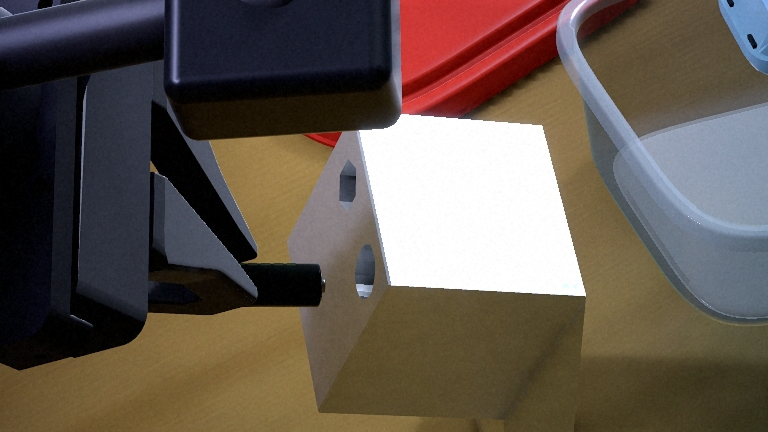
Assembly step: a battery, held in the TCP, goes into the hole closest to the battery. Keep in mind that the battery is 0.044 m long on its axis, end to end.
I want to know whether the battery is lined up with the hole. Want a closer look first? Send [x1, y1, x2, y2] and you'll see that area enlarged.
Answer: [240, 220, 420, 400]
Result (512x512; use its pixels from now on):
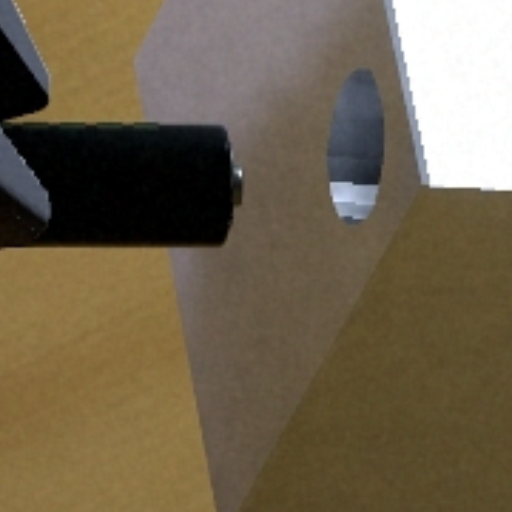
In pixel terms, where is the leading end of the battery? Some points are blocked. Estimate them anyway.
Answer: [241, 186]
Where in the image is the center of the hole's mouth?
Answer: [355, 145]
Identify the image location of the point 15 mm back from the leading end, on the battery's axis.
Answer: [59, 185]
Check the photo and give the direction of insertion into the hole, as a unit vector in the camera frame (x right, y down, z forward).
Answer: [0.93, 0.06, 0.36]
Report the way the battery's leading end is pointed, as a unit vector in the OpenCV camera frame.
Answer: [0.99, 0.01, 0.14]
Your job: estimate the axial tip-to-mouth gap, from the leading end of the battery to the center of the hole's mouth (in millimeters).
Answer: 9.9 mm
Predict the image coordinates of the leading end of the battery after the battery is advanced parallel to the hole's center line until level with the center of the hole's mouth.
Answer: [353, 192]
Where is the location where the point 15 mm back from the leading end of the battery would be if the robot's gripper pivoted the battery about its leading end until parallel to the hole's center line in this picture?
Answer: [68, 176]
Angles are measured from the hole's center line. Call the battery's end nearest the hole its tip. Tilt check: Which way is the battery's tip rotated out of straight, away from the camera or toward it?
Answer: The tip is rotated 13.3° toward the camera.
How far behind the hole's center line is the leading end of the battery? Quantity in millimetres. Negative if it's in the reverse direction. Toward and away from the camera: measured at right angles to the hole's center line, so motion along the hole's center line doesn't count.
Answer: -0.1
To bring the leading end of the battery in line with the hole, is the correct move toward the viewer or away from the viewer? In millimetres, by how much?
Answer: away, 0.1 mm
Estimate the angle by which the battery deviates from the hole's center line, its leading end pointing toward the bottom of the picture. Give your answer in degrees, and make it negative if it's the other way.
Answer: -3.0
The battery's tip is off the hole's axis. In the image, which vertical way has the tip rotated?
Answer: Up
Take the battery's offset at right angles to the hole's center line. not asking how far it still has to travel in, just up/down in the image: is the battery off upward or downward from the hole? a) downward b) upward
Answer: a
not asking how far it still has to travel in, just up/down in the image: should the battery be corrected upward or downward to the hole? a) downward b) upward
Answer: b
